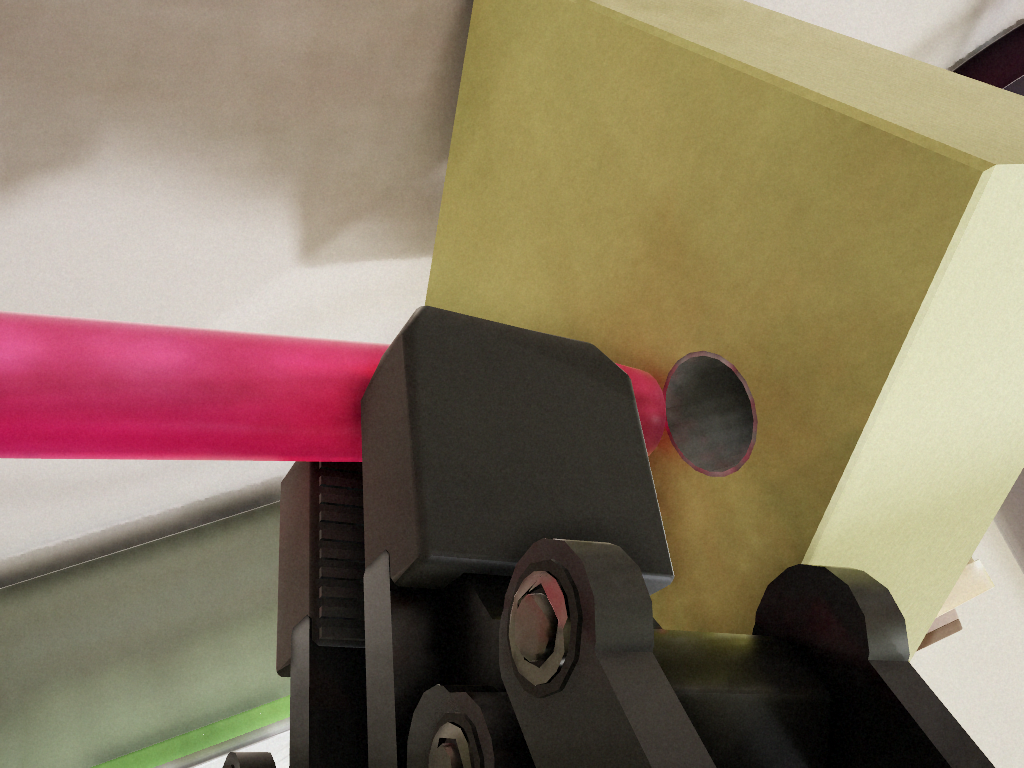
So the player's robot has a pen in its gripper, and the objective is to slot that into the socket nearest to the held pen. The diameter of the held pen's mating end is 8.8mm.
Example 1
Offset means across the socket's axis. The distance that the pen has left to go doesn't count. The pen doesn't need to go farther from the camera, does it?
No, it doesn't.
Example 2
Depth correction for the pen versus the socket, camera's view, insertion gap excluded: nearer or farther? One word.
nearer
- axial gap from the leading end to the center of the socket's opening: 1 mm
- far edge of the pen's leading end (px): (616, 422)
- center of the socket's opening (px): (707, 414)
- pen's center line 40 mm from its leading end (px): (190, 394)
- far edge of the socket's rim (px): (667, 423)
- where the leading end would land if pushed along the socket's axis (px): (655, 413)
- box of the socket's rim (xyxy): [665, 356, 753, 471]
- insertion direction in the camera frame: [0.82, -0.15, 0.56]
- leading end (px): (645, 415)
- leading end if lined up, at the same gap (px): (697, 416)
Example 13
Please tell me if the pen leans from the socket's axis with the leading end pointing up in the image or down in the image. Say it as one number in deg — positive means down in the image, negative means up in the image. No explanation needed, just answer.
+12
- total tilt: 12°
